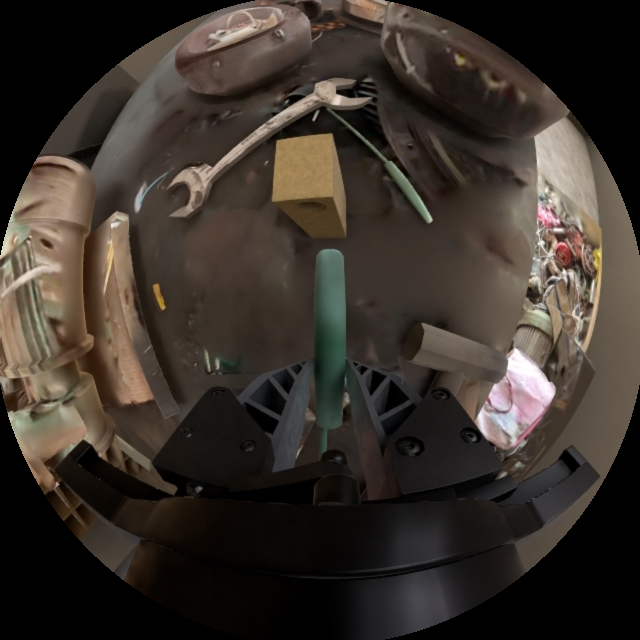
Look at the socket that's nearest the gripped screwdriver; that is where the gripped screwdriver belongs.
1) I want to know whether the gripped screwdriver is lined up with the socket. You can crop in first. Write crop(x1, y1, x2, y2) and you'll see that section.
crop(220, 150, 430, 360)
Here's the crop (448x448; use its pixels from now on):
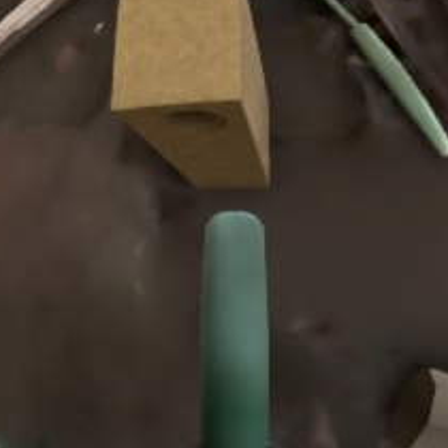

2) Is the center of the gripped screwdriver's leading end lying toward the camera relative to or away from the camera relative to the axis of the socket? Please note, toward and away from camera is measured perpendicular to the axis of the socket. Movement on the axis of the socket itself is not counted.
Away

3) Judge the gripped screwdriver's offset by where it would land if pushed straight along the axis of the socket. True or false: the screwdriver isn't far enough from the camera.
False

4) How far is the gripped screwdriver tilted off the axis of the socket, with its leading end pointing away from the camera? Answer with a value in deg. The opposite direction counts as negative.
8

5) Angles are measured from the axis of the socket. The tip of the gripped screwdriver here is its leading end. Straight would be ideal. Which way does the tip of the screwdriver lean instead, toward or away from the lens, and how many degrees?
Away from the lens, 8°
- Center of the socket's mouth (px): (192, 122)
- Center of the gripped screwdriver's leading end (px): (234, 213)
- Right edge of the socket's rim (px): (228, 122)
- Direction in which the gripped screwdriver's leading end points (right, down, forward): [0.01, -1.00, -0.02]
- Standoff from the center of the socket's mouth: 22 mm
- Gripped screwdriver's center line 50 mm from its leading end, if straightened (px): (231, 416)
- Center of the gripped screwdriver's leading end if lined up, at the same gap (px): (191, 210)
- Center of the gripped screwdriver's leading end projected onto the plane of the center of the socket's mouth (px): (234, 128)
